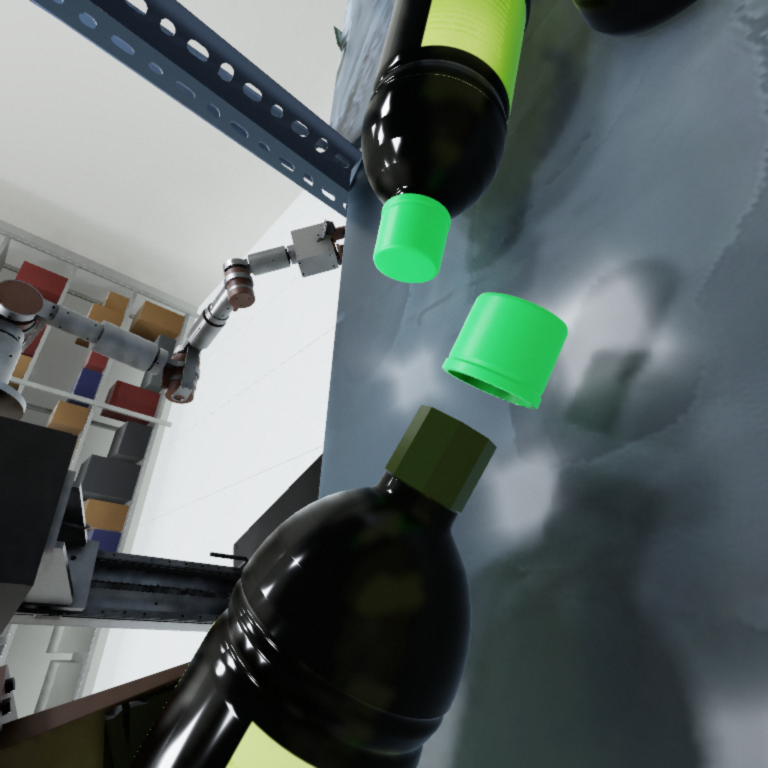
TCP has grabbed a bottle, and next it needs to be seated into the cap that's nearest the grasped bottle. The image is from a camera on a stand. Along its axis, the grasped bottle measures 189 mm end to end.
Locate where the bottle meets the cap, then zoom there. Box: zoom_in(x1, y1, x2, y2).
zoom_in(210, 290, 580, 660)
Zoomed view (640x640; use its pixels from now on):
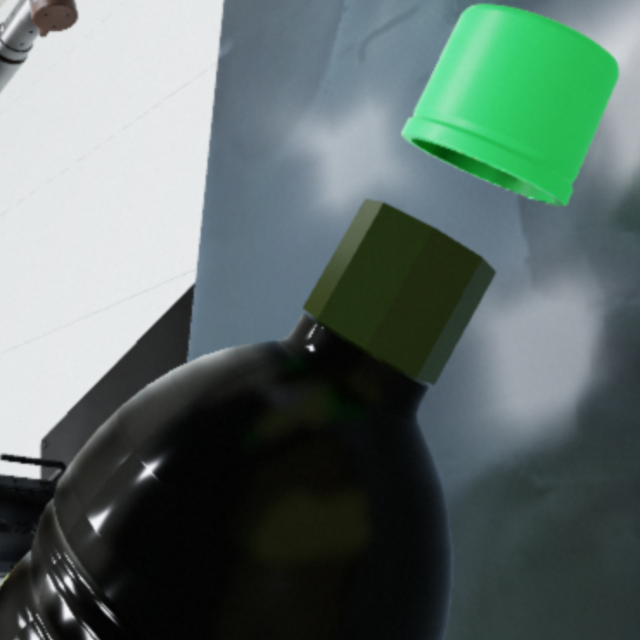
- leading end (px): (429, 234)
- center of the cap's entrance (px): (481, 170)
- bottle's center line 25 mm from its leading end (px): (357, 365)
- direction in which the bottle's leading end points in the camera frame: [0.50, -0.86, 0.11]
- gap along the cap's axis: 13.7 mm
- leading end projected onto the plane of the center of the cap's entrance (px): (463, 160)
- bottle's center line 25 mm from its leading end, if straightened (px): (368, 369)
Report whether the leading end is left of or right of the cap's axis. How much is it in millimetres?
3.3 mm left
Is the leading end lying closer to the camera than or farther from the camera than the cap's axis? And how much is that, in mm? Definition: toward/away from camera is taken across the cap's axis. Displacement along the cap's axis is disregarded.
Hard to tell from this view: probably between 8.0 mm closer and 5.0 mm farther. A closer look or another angle would help.
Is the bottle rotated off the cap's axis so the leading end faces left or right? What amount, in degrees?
4 degrees right
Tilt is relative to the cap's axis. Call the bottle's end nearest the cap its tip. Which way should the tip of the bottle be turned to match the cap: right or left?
Left
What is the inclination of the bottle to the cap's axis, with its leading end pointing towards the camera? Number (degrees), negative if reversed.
-6
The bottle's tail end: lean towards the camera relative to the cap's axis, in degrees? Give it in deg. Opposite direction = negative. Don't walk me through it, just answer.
6
